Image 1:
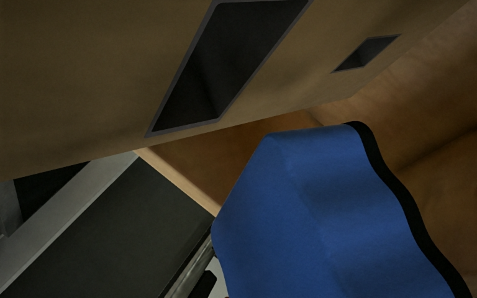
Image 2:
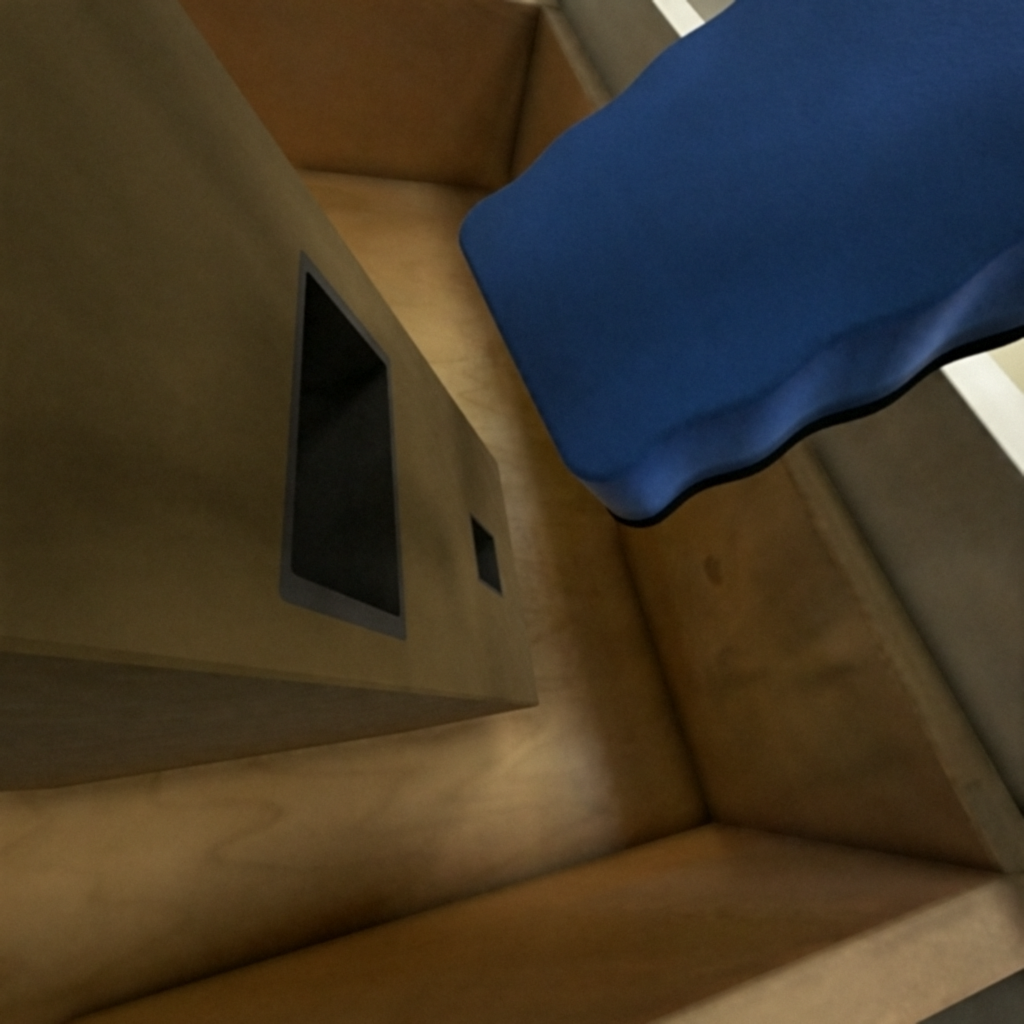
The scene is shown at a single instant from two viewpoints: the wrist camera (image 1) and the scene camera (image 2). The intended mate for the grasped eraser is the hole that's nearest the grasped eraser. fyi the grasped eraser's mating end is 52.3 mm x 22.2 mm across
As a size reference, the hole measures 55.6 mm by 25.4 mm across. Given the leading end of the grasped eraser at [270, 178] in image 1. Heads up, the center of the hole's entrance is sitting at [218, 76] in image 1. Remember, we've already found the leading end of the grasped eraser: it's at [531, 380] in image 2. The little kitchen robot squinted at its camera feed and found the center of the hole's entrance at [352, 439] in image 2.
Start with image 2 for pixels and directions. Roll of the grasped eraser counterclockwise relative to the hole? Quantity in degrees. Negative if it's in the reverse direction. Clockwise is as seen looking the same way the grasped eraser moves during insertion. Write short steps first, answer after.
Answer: Across its leading end, its midline runs from [483, 281] to [595, 511]
Matched to the hole, that would run from [488, 288] to [591, 507]
So it's rolled about 4° counterclockwise
Answer: 4

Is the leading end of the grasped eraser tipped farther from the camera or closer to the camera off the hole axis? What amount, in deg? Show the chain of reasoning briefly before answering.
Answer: If it were straight, the grasped eraser would be seen about 85° from end-on
It's seen about 83° from end-on
Its tail end leans 85 - 83 = 2° closer to the camera, so its leading end points farther from the camera
Answer: 2° farther

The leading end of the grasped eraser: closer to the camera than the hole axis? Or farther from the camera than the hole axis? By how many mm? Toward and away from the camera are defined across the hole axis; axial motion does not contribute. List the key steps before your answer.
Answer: Image 2: leading end at [531, 380], hole at [352, 439]
Image 1: leading end at [270, 178], hole at [218, 76]
Let g be the gap along the axis, d the offset away from image 2's camera, and s the offset downward in image 2
s ≈ 0.5 mm
In image 2 it looks 28.1 mm out along the axis: 0.89 g + 0.45 d = 28.1
In image 1 it looks 0.4 mm across the axis (right is positive): 1.0 d + 0.08 s = 0.4
Solving: g = 31.4 mm, d = 0.4 mm
Answer: 0.4 mm farther

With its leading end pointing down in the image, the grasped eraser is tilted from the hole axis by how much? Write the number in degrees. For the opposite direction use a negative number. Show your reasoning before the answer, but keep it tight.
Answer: Leading end at [531, 380]
50 mm back along its center line: [874, 155]
If it were straight, that would be at [891, 255]
The difference has a component of 101.5 px up in the image
At about 8.47 px/mm, that's 101.5 / 8.47 = 12.0 mm
Its tail end leans asin(12.0 / 50) = 14° that way, so its leading end points down in the image
Answer: 14
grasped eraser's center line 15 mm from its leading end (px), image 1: [294, 233]
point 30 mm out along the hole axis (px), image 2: [522, 380]
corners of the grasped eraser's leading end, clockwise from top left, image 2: [447, 232], [511, 319], [616, 529], [567, 486]
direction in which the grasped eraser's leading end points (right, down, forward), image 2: [-0.83, 0.47, 0.29]
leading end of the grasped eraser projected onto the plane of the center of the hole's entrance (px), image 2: [354, 442]
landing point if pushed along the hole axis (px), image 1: [219, 76]

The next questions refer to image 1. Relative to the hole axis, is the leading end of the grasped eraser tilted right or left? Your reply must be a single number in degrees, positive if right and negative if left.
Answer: 3
